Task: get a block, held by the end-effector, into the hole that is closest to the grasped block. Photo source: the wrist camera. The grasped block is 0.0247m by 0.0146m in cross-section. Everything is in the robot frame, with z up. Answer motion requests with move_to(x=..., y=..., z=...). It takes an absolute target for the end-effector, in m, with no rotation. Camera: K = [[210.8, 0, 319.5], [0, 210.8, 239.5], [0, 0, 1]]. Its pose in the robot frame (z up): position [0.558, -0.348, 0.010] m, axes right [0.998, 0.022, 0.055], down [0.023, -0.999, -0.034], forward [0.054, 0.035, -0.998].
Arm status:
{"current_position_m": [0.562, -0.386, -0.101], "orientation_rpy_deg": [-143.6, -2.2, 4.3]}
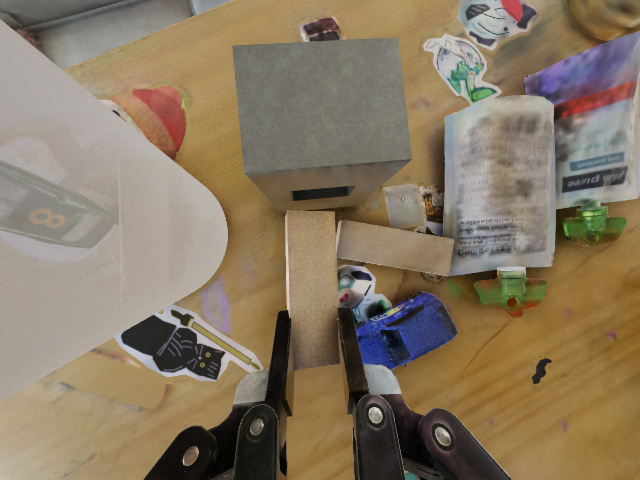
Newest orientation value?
[-143.6, -2.2, 4.3]

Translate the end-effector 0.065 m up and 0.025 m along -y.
move_to(x=0.562, y=-0.411, z=-0.036)
